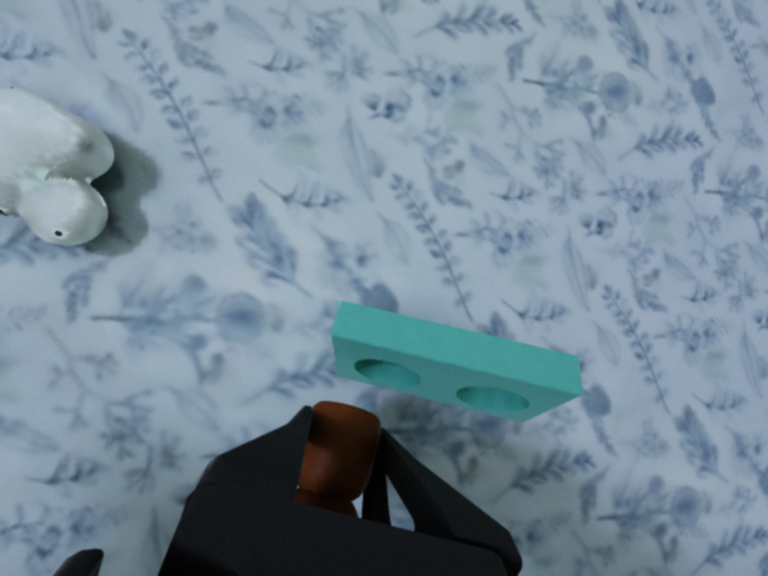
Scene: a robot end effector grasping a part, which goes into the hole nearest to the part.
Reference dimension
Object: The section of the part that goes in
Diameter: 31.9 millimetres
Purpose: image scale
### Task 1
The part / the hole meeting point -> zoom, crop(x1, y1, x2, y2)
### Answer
crop(220, 280, 490, 550)
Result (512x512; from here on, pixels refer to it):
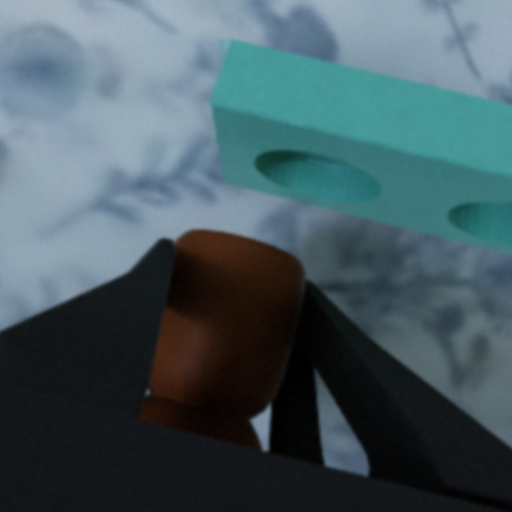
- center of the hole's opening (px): x=317, y=178
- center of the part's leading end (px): x=243, y=249
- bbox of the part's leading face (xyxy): [180, 227, 306, 270]
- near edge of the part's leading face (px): x=244, y=234
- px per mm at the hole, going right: 4.0
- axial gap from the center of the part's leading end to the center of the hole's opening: 21.2 mm
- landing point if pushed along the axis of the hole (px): x=267, y=164
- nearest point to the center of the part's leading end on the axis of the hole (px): x=297, y=264
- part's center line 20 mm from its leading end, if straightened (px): x=217, y=343

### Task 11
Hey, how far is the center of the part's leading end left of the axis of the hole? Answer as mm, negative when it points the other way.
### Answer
+13.0

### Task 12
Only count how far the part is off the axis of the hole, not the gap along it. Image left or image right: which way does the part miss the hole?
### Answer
Image left
